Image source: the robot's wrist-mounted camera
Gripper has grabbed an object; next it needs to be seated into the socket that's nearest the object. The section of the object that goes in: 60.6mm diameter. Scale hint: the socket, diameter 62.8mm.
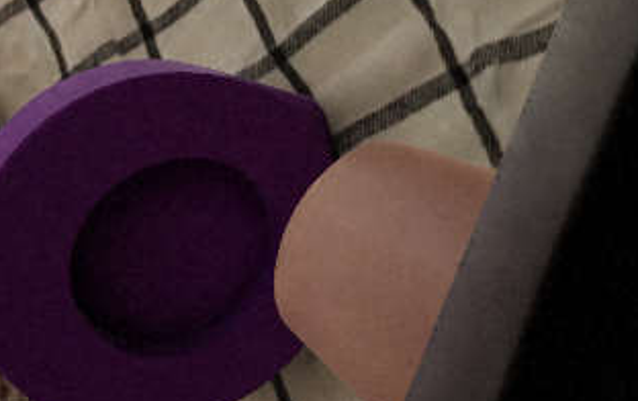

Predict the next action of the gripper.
Tilt the object's rear end 14° left and 9° toward the top of the picture, pivoting on its leading end. Shift the object 35.1 mm left and 12.9 mm toward the bottom of the picture. Then slide it straight in.

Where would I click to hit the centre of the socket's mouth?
[185, 260]

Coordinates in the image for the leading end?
[356, 239]

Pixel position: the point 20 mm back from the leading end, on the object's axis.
[410, 271]

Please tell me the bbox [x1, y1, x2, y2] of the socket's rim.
[69, 157, 282, 357]

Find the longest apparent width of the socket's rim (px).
222

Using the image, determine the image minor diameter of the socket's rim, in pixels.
189

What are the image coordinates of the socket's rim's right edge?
[283, 238]

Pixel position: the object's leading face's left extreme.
[270, 277]

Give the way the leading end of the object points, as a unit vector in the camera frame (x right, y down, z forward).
[-0.73, -0.37, 0.57]

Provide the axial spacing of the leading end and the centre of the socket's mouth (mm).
41.0

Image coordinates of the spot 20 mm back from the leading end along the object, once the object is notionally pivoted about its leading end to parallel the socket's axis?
[396, 265]

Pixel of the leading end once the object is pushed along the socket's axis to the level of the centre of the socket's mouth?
[291, 198]
